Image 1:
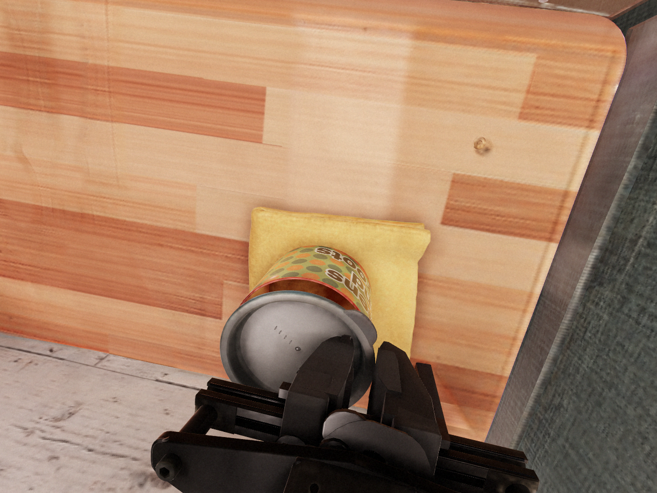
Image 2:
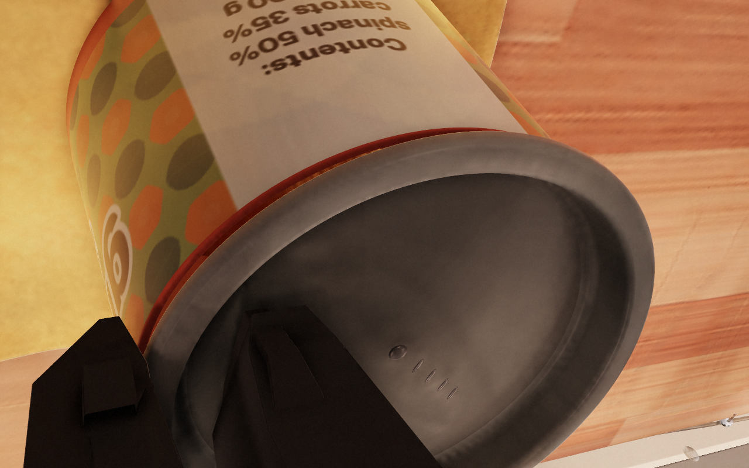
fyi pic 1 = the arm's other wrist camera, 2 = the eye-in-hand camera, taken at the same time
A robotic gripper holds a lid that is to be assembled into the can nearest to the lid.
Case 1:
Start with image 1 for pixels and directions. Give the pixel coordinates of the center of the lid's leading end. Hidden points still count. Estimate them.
(298,350)
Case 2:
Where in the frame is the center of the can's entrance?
(300,343)
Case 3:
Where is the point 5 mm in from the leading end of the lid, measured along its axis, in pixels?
(296,358)
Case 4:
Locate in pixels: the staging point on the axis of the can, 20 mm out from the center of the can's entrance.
(289,372)
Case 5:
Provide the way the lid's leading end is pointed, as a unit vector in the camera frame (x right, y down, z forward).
[0.11, -0.37, 0.92]
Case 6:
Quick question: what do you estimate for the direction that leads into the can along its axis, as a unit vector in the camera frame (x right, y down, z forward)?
[0.13, -0.28, 0.95]
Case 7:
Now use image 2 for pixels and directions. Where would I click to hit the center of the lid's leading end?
(395,342)
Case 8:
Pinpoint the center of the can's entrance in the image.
(384,332)
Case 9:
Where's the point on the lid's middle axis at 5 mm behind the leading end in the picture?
(411,370)
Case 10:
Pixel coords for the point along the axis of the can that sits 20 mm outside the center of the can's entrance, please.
(452,461)
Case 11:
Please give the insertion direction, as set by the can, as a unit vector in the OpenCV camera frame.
[-0.38, -0.65, 0.66]
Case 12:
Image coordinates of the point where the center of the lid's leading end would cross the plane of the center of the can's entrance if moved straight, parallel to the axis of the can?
(385,324)
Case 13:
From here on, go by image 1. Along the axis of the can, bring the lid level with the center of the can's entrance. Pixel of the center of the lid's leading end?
(300,346)
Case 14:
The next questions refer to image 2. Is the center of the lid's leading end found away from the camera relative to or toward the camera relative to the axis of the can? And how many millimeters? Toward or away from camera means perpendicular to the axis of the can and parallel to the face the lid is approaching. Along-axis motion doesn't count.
Toward, 2 mm
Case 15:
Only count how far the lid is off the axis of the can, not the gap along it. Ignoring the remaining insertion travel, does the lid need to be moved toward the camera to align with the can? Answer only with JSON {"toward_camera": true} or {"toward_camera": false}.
{"toward_camera": false}
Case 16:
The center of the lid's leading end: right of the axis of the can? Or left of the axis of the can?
Right
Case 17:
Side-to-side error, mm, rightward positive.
1 mm
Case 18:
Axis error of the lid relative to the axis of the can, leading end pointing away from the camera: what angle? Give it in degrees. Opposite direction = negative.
6
